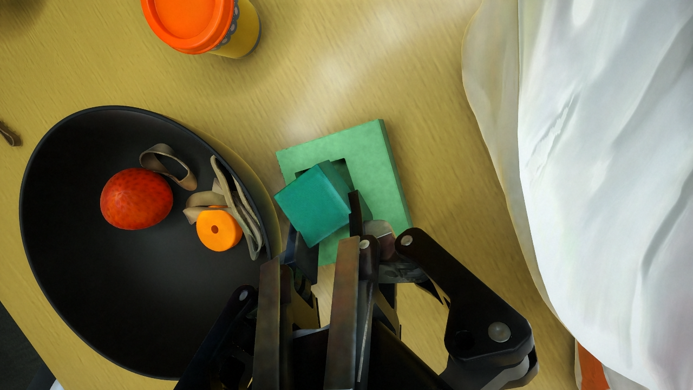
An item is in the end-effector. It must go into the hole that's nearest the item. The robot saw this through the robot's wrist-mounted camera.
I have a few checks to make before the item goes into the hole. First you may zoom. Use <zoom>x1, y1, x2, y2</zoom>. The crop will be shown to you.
<zoom>270, 110, 410, 250</zoom>
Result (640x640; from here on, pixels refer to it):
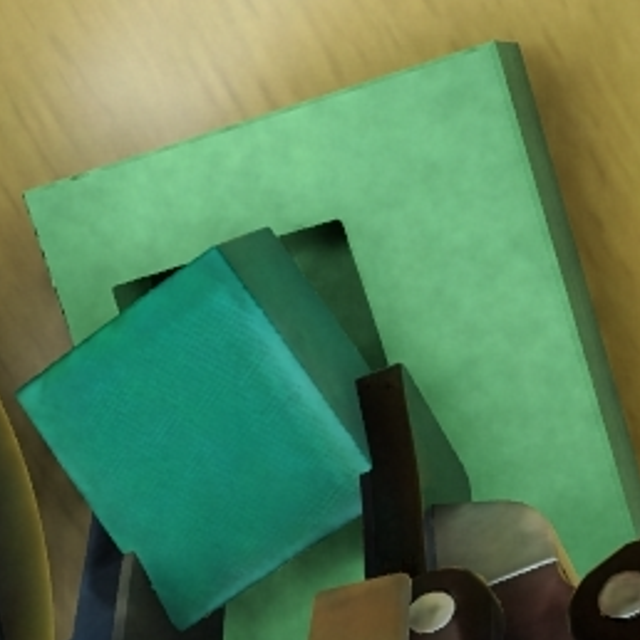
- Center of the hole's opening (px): (265, 385)
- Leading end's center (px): (253, 400)
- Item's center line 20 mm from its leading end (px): (206, 438)
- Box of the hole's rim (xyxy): [107, 216, 425, 542]
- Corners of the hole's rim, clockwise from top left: (107, 286), (343, 216), (425, 485), (192, 542)
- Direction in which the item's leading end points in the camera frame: [0.21, -0.22, 0.95]
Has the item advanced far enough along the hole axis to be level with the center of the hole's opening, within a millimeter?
No
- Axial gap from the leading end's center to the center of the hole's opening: 6.4 mm
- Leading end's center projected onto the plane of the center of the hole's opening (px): (266, 389)
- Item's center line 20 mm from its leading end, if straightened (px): (207, 438)
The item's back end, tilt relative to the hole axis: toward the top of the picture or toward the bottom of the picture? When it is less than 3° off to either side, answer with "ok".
ok
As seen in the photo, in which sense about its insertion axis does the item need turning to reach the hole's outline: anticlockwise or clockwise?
clockwise
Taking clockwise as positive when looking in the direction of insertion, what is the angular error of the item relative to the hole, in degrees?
-18.1°
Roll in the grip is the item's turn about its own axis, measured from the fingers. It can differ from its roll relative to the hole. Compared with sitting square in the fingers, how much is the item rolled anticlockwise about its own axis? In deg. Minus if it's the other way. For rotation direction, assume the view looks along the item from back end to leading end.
12.0
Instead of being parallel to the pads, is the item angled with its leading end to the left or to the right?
Right
